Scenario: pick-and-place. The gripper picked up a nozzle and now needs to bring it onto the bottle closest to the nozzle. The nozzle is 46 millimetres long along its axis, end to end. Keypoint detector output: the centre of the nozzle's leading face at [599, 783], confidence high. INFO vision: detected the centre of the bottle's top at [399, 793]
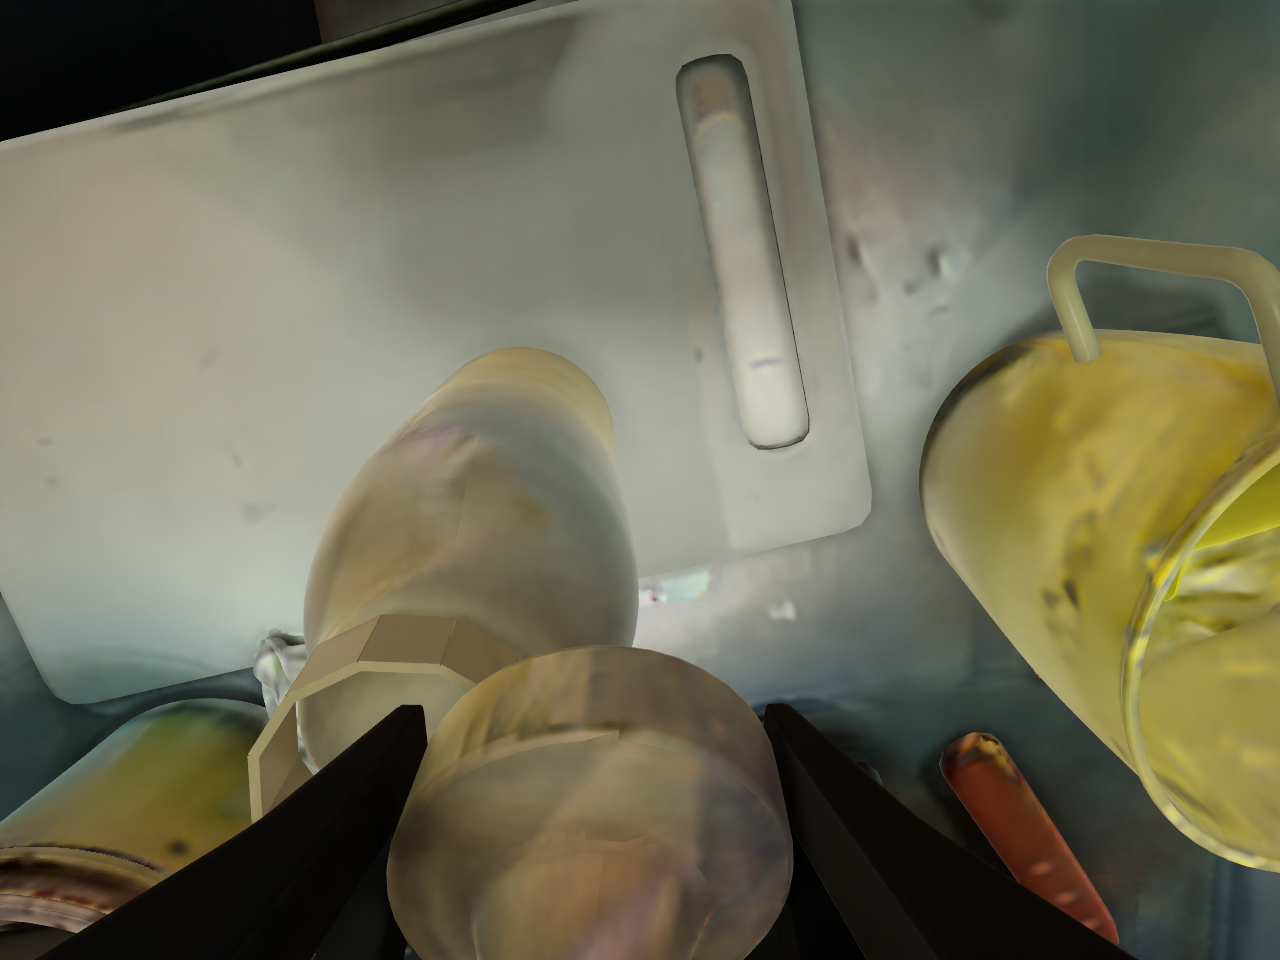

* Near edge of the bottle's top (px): [416, 661]
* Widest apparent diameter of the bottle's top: 302 px
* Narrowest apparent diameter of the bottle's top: 250 px
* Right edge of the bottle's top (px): [547, 810]
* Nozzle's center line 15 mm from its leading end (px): [599, 879]
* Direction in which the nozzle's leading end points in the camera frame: [-0.05, -0.36, 0.93]
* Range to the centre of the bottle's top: 12.2 cm
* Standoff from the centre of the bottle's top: 4.7 mm
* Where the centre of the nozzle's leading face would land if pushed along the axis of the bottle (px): [598, 761]
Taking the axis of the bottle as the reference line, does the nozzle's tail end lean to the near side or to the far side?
Far side
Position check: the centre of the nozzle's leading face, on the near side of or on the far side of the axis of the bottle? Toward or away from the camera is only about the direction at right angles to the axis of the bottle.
Near side
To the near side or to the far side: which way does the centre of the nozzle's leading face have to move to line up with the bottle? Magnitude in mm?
Far side, 8.5 mm
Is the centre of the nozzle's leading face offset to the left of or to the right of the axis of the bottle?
Right
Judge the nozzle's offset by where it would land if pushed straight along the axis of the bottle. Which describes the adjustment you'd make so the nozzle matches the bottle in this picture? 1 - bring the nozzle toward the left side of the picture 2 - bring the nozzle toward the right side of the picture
1
